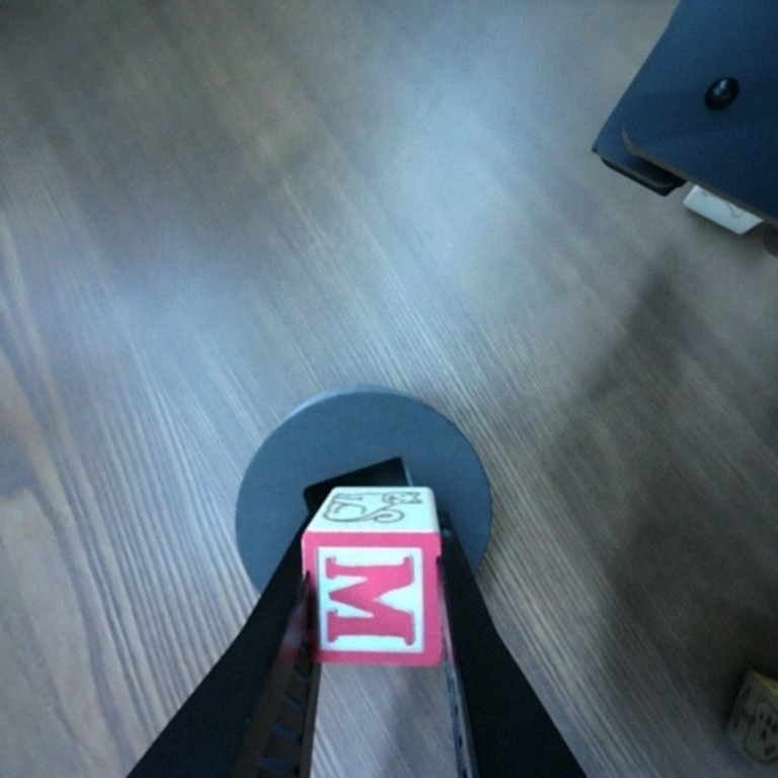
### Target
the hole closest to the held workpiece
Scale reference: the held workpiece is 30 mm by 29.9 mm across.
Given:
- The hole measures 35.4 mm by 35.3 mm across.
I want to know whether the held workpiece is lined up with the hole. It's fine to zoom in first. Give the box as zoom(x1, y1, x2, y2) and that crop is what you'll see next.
zoom(260, 380, 540, 660)
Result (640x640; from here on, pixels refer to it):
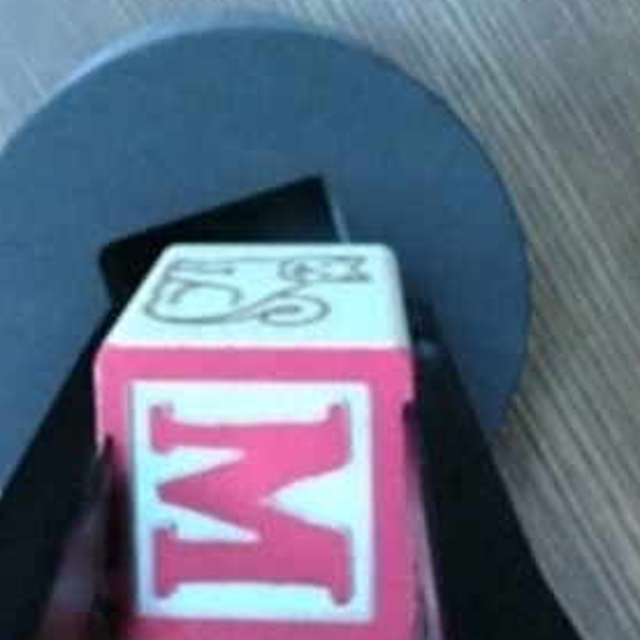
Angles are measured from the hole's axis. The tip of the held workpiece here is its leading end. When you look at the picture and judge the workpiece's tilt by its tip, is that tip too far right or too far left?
The tip is too far right.
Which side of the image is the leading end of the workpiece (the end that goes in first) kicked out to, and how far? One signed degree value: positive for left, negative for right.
-10°
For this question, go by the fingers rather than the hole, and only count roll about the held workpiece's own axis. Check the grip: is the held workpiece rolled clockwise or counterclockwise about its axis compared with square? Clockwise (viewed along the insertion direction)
clockwise
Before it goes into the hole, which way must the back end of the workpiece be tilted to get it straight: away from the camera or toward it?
The back end must be tilted 3° away from the camera.
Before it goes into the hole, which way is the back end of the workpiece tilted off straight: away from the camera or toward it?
The back end is tilted 3° toward the camera.
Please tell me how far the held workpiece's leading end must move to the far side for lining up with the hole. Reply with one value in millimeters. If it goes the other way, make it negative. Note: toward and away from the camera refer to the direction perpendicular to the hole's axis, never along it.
1.3
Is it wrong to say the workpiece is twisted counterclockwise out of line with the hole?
Yes
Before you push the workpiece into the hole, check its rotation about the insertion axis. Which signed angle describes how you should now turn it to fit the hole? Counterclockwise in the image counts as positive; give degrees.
+16°
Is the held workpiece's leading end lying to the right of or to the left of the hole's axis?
right
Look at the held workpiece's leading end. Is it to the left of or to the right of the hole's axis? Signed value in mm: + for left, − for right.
-3.6
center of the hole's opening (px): (247, 320)
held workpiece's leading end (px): (280, 358)
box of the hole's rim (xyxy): [92, 170, 394, 469]
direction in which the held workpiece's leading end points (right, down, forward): [0.06, -0.05, 1.00]
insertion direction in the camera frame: [-0.11, -0.08, 0.99]
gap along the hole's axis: 16.7 mm
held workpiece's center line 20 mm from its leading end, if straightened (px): (298, 445)
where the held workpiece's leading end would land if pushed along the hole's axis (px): (269, 306)
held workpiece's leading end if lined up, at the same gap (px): (254, 374)
